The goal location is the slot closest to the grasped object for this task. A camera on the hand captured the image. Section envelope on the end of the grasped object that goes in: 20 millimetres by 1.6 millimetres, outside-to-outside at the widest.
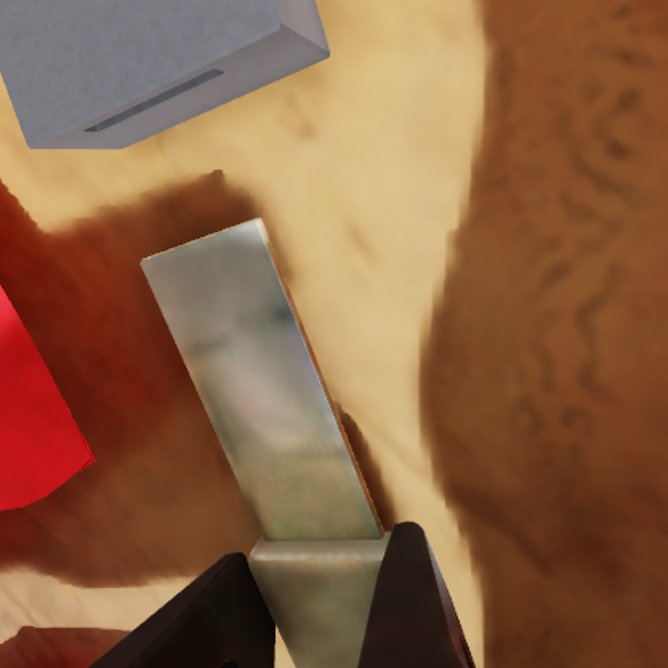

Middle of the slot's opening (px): (151, 102)
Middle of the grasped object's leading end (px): (196, 239)
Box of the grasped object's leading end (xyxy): [138, 215, 261, 261]
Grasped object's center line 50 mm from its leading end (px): (326, 548)
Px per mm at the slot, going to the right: 7.2
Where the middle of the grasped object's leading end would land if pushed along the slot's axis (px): (145, 89)

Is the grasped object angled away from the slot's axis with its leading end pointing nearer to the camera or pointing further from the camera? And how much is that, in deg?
Nearer, 5°

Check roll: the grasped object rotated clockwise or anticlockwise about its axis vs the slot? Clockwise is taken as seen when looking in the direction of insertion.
Anticlockwise

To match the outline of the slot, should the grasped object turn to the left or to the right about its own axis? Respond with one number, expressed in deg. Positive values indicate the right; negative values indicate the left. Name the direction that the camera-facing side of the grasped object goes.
6

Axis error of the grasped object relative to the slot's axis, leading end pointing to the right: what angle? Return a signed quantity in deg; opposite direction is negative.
-4

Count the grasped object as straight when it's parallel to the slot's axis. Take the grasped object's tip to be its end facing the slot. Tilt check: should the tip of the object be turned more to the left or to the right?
right

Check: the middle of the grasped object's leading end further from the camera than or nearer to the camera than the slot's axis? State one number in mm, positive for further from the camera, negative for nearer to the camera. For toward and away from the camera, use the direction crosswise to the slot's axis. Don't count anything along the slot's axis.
-7.3

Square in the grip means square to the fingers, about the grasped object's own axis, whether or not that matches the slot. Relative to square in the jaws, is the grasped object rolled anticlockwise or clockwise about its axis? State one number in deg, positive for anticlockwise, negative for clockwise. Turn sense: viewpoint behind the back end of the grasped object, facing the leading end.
12
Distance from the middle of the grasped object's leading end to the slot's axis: 7.3 mm
